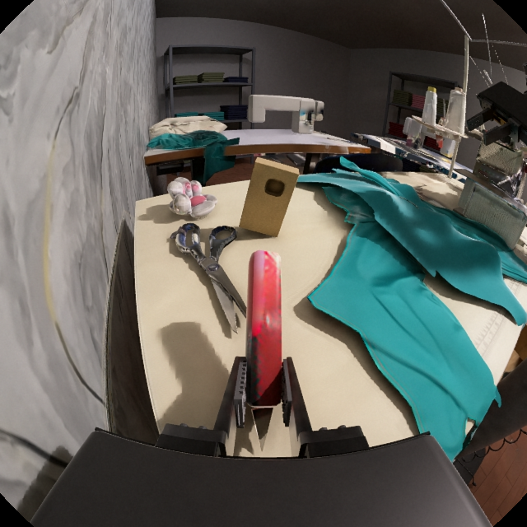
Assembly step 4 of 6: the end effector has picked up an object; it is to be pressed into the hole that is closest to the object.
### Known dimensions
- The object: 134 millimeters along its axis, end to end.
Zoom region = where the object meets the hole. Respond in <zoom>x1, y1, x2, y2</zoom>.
<zoom>160, 130, 420, 390</zoom>
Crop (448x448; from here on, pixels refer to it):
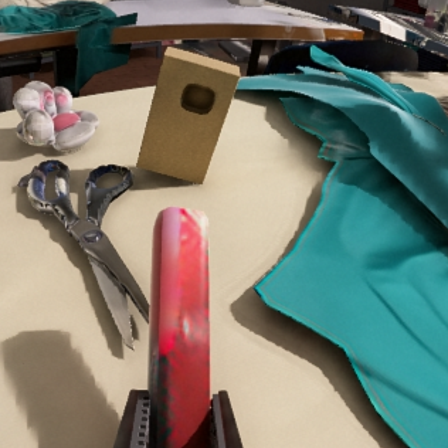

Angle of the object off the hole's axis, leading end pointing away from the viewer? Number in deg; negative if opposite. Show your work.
If it were straight, the object would be seen about 35° from end-on
It's seen about 63° from end-on
Its back end leans 63 - 35 = 28° away from the viewer, so its leading end points toward the viewer
Final answer: -28

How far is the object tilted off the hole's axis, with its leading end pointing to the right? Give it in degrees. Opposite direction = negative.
-7

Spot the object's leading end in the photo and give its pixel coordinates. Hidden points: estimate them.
(180, 213)

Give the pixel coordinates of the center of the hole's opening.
(197, 99)

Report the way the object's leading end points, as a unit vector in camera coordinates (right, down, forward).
[0.01, -0.90, 0.43]

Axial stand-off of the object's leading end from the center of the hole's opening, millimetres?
Can't tell exactly at this size: about 124 to 154 mm. A closer look would help.

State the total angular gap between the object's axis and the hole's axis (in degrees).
28
